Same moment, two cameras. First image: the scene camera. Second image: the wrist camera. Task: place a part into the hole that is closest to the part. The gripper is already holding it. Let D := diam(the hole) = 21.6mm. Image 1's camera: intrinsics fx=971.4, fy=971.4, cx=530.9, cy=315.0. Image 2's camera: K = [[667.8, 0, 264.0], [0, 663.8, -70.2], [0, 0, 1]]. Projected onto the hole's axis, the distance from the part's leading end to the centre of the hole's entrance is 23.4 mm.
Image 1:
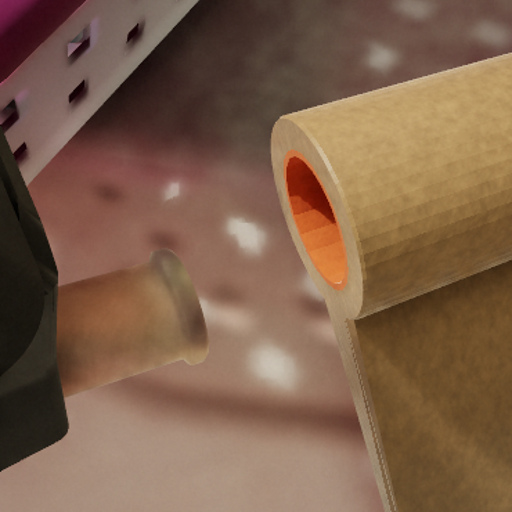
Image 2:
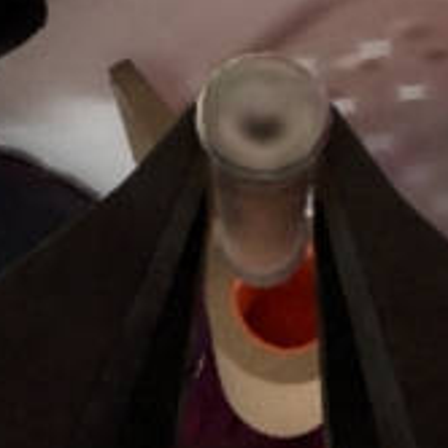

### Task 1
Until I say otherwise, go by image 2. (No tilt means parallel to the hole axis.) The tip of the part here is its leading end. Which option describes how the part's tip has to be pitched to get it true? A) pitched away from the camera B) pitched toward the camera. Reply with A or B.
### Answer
B

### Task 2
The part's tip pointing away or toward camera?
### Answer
away

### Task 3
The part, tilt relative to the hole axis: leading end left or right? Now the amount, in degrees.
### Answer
1° left

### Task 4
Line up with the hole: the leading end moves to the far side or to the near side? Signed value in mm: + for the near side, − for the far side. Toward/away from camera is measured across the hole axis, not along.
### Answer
+2.5

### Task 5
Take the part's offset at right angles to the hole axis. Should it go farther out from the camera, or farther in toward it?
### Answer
Farther in toward the camera, 2.5 mm.
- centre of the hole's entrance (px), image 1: (314, 221)
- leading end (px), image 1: (187, 303)
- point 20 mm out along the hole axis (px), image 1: (194, 261)
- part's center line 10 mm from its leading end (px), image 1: (121, 323)
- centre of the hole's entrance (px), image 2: (286, 291)
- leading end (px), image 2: (261, 235)
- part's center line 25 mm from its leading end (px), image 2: (262, 186)
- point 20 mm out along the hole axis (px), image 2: (288, 256)
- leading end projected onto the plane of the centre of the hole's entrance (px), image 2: (262, 277)
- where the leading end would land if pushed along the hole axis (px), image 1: (327, 254)

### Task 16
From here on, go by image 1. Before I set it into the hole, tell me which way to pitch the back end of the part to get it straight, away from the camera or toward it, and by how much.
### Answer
Away from the camera by 3°

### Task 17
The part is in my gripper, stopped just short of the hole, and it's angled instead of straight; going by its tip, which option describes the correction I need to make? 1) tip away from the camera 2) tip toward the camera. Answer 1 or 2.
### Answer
2

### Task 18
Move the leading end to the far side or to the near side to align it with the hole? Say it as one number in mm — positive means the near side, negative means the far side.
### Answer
-0.4
